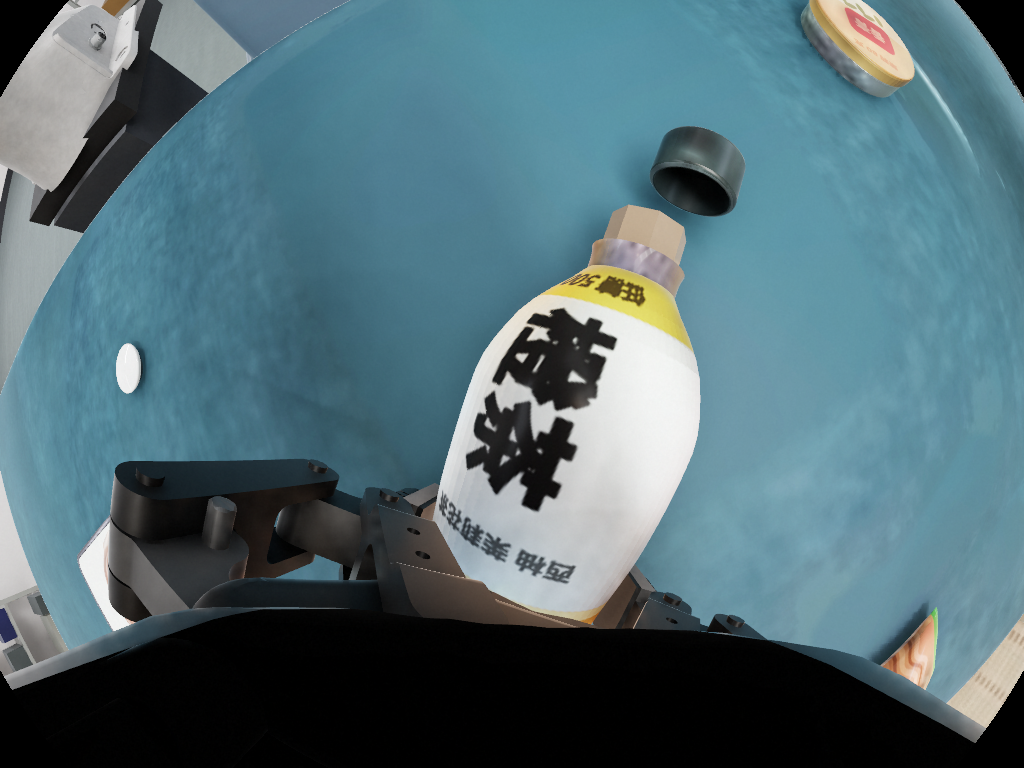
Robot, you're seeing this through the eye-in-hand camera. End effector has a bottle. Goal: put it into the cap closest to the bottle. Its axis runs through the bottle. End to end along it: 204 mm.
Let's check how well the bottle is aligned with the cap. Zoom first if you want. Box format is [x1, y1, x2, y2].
[420, 70, 880, 530]
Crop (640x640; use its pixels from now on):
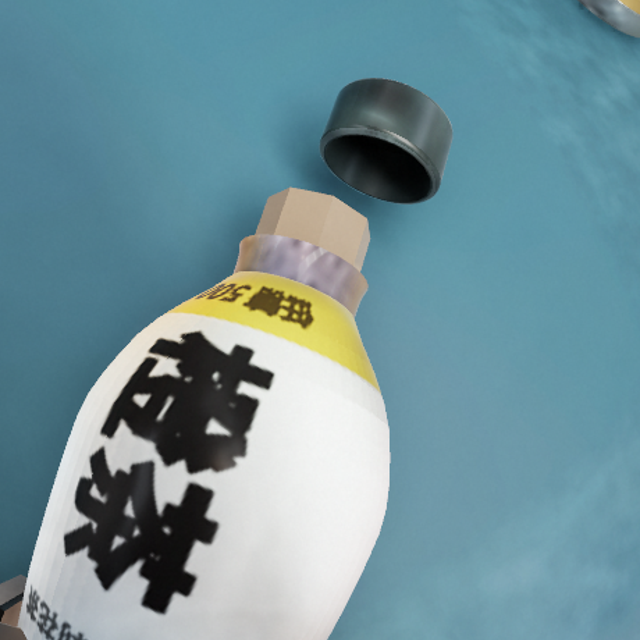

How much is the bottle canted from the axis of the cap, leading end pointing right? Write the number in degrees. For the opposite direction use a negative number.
-2.8

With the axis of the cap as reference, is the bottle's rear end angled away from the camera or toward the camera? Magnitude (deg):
Toward, 0.2°

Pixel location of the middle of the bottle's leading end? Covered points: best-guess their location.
(320, 217)

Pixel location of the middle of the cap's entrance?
(377, 170)

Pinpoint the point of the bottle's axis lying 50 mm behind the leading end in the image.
(246, 427)

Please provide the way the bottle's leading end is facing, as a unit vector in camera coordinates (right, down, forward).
[0.36, -0.93, -0.05]

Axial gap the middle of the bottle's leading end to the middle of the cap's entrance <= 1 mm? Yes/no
No

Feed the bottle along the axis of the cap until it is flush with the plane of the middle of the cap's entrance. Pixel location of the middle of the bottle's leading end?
(342, 156)

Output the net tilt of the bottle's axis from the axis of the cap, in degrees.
2.8°
